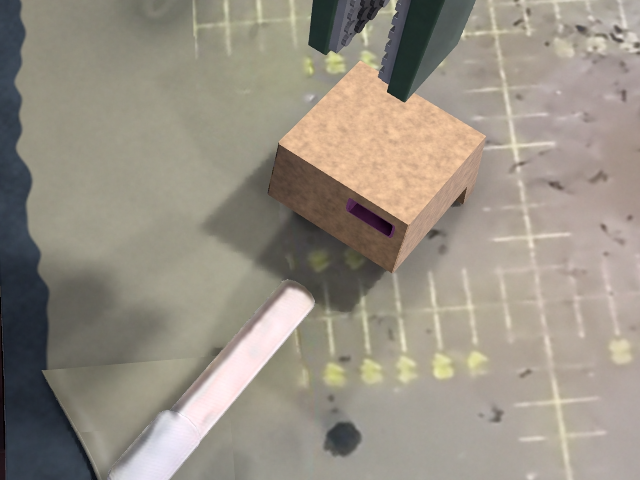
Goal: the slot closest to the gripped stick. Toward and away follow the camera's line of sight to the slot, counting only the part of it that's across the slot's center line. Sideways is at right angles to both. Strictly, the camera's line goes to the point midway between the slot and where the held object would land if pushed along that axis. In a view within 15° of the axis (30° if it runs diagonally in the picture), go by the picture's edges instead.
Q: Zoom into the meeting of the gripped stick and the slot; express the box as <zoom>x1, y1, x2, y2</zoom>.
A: <zoom>190, 170, 420, 400</zoom>
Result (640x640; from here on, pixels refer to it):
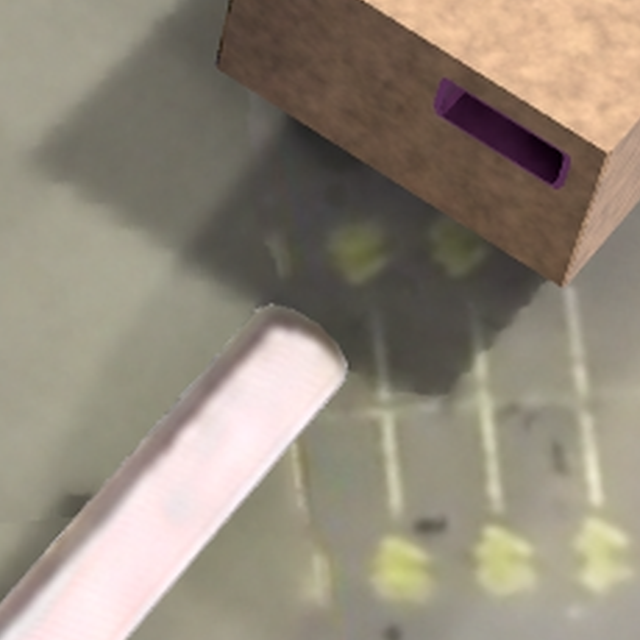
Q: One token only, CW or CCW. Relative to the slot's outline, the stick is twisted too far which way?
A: CW
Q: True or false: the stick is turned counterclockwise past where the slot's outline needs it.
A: False
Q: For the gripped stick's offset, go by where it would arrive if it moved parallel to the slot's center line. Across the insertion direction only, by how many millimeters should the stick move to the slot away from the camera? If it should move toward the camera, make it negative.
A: -10.0 mm
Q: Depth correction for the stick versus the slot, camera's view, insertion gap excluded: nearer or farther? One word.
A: nearer
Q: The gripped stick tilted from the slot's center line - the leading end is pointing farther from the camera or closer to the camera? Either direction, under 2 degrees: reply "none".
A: Closer
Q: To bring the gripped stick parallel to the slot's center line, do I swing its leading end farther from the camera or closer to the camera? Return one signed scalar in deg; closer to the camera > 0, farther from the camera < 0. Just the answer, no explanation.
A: -2
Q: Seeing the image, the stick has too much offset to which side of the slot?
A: The left
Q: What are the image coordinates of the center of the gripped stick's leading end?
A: (316, 327)
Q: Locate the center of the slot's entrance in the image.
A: (501, 134)
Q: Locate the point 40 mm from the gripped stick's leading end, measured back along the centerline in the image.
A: (75, 608)
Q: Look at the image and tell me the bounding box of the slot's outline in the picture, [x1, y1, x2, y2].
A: [438, 81, 565, 186]
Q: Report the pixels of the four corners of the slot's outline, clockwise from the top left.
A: (448, 81), (565, 154), (554, 186), (438, 113)
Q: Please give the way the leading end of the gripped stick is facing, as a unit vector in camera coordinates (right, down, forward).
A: [0.55, -0.63, 0.55]
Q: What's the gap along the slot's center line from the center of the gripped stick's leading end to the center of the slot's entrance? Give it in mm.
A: 25.1 mm
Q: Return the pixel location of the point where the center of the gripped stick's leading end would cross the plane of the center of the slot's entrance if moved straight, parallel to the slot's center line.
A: (454, 173)
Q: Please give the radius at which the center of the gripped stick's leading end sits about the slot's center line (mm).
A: 10.0 mm
